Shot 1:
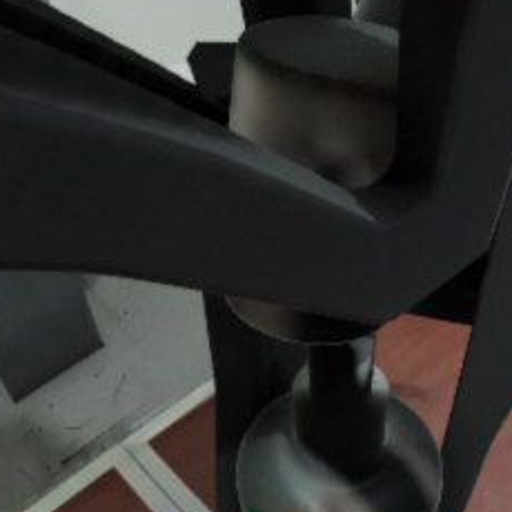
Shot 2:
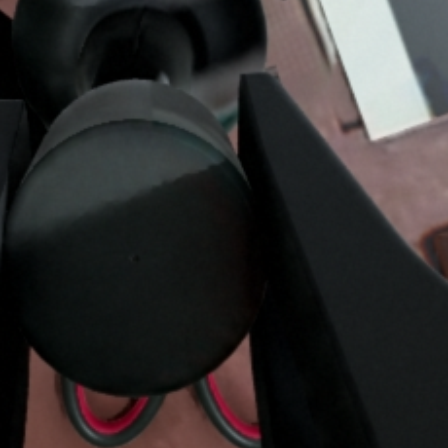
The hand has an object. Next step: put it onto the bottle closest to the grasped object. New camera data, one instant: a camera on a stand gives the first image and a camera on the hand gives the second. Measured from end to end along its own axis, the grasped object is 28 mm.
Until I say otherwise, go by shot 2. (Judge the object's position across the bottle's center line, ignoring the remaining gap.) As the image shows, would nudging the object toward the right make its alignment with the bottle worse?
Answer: Yes

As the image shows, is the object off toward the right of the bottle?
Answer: Yes

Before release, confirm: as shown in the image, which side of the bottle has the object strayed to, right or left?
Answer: Right

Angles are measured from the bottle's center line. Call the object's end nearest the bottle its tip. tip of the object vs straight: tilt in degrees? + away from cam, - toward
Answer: +9°

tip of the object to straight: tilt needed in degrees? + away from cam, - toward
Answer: -9°

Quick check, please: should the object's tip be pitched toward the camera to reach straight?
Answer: Yes

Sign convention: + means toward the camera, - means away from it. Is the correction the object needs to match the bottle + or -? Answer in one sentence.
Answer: The correction is +.

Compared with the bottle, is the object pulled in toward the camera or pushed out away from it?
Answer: Pushed out
